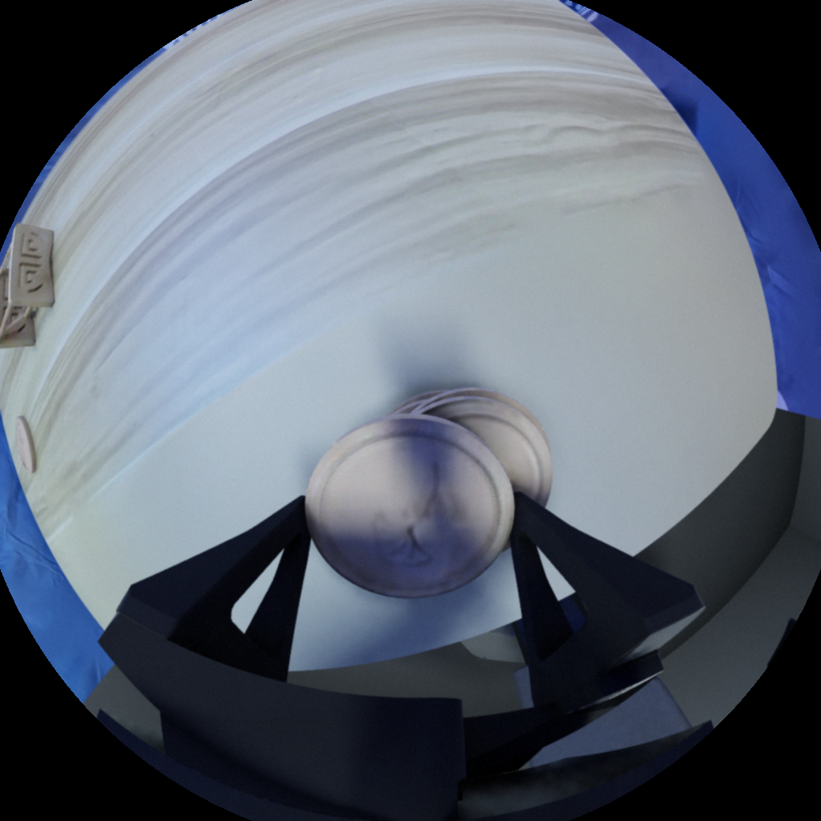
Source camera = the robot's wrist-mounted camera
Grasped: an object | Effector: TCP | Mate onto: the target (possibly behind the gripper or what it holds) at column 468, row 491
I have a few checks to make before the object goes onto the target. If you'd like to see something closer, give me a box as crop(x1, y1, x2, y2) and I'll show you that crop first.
crop(150, 190, 610, 650)
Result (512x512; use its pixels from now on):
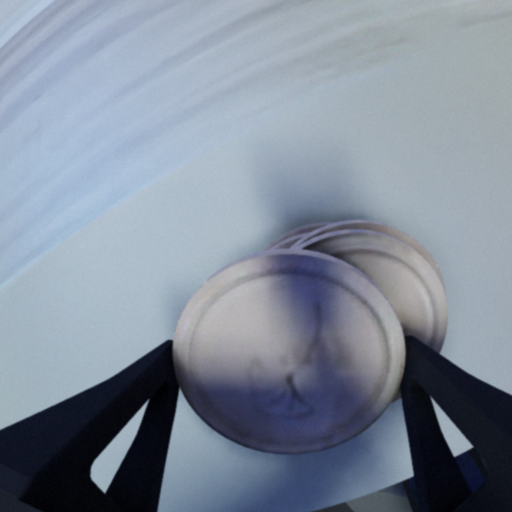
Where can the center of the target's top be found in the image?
(354, 335)
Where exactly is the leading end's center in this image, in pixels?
(288, 359)
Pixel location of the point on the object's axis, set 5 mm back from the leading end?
(288, 366)
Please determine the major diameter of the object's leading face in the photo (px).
220 px
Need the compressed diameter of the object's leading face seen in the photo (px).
192 px
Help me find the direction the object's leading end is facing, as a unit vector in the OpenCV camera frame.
[0.01, -0.17, 0.99]
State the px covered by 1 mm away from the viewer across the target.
2.3
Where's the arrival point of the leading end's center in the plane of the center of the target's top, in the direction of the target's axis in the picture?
(288, 345)
